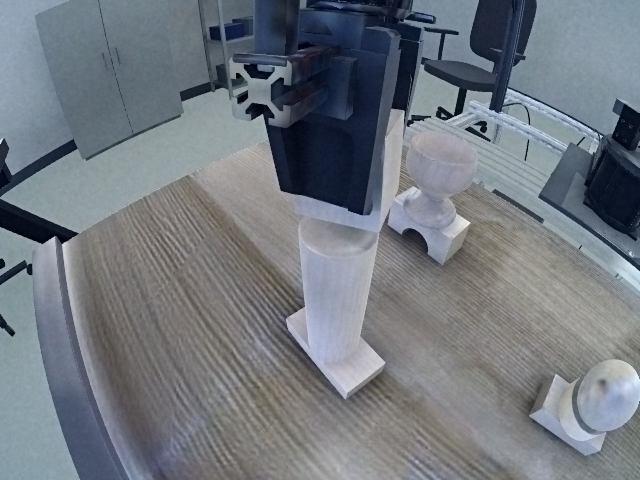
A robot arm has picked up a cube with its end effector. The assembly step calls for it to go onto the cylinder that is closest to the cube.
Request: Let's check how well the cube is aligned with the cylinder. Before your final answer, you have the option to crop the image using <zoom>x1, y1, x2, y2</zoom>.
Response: <zoom>210, 140, 410, 340</zoom>
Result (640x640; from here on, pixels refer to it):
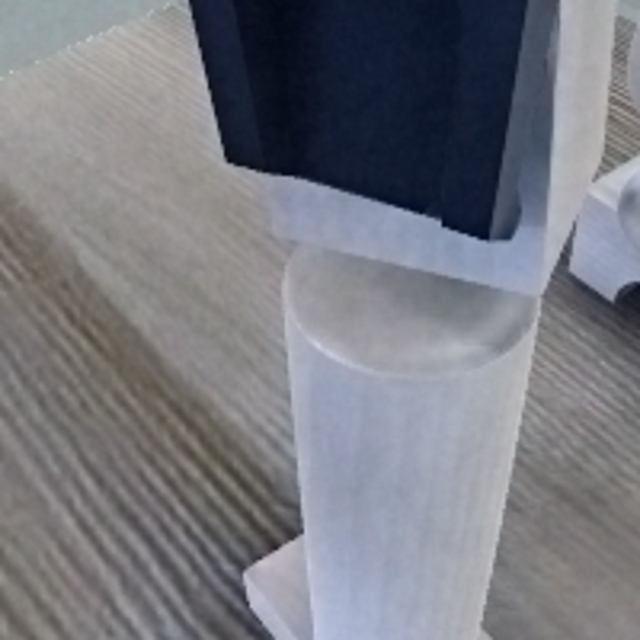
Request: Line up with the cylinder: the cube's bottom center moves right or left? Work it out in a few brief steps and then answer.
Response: Bottom at [448, 193], cylinder at [412, 278]
Gap along the axis ≈ 8.5 mm
Pushed straight on, it lands at [444, 250]
Its miss has a component of 30.9 px right
Scale that way ≈ 8.67 px/mm
Offset = 30.9 / 8.67 = 3.6 mm
So: left
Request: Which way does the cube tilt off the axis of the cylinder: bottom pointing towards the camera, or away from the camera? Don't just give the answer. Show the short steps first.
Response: If it were straight, the cube would be seen about 52° from end-on
It's seen about 57° from end-on
Its rear end leans 57 - 52 = 5° away from the camera, so its bottom points towards the camera
So: towards
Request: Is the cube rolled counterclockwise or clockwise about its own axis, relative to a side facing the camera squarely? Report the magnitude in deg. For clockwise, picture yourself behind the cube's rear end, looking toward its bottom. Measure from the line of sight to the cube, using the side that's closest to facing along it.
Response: 20 degrees clockwise
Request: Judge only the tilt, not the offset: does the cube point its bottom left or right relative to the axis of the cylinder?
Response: right
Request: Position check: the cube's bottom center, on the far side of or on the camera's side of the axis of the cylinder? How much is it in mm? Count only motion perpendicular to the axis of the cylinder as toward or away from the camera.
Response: 5.0 mm to the far side
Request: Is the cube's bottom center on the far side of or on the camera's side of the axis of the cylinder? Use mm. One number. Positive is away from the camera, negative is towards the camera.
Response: 5.0
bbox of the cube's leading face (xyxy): [271, 113, 605, 300]
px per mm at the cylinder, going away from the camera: 6.0
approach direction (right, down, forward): [0.01, 0.70, 0.72]
